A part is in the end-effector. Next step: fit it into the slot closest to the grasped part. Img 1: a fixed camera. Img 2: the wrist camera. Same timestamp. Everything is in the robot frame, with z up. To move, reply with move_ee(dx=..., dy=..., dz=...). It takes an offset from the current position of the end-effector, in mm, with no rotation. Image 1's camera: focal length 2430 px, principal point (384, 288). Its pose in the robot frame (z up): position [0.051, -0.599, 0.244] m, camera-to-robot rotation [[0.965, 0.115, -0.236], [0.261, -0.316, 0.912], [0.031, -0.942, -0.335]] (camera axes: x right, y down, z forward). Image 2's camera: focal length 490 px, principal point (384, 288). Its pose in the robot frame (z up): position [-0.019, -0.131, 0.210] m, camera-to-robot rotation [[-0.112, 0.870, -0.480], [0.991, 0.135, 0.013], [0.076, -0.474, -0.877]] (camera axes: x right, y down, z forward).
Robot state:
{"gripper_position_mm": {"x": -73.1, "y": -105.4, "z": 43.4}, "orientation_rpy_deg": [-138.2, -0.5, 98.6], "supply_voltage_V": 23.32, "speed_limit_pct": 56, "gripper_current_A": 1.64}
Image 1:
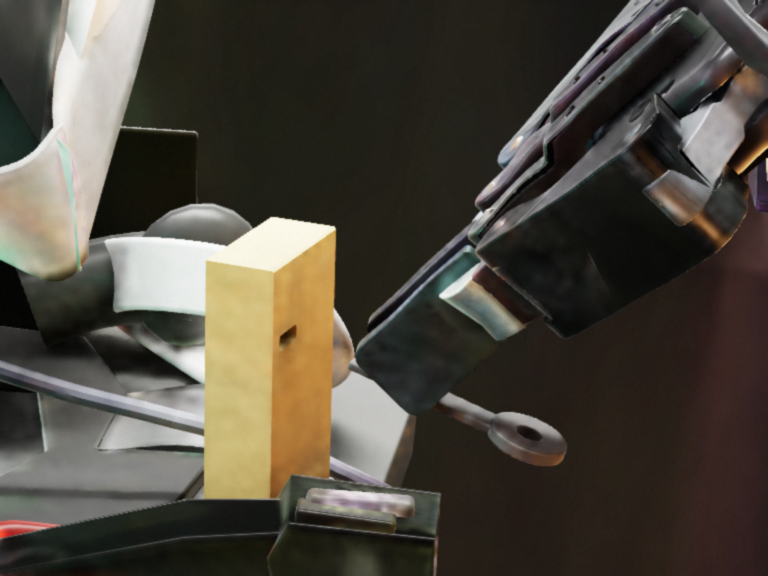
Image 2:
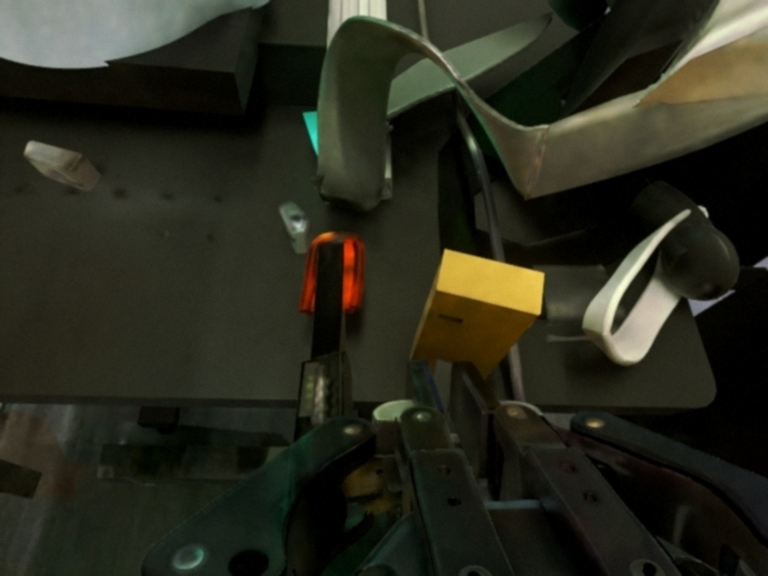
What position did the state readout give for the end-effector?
{"x": -73.1, "y": -105.4, "z": 43.4}
